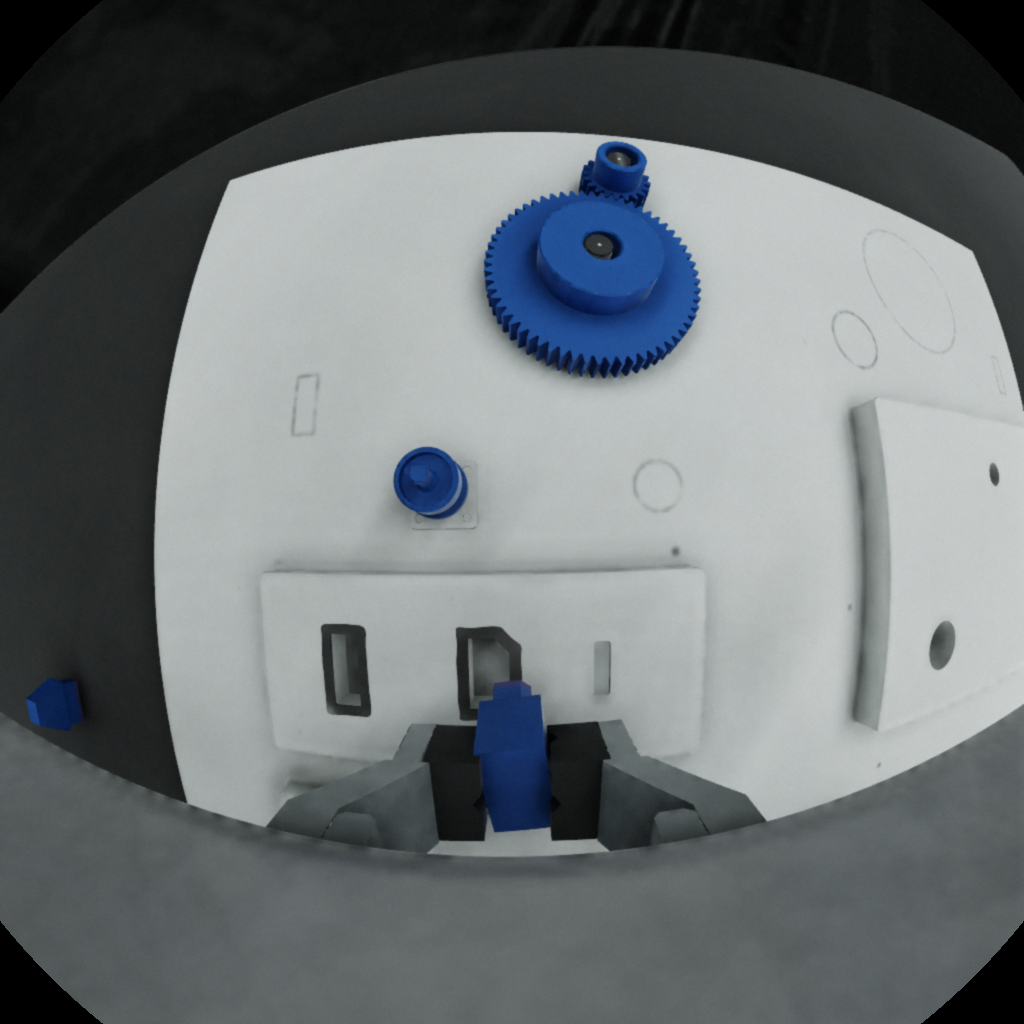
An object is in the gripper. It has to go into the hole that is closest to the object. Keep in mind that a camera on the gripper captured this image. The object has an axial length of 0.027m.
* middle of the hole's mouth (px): (489, 675)
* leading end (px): (517, 711)
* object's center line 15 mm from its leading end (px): (517, 753)
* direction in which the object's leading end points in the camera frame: [0.01, -0.17, 0.99]
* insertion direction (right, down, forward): [0.01, 0.09, 1.00]
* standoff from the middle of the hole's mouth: 8.8 mm
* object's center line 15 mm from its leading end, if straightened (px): (517, 737)
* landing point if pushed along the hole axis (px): (517, 699)
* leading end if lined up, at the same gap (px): (486, 685)
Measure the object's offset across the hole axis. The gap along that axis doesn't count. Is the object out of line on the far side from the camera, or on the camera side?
On the far side from the camera, 5.6 mm.
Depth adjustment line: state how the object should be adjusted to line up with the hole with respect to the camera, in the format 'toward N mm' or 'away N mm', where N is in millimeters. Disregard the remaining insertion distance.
toward 5.6 mm
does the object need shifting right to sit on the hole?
no
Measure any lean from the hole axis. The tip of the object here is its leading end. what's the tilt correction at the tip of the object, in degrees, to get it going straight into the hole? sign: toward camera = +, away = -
-15°
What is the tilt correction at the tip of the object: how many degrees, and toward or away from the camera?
15° away from the camera
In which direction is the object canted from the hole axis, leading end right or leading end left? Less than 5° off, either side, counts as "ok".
ok
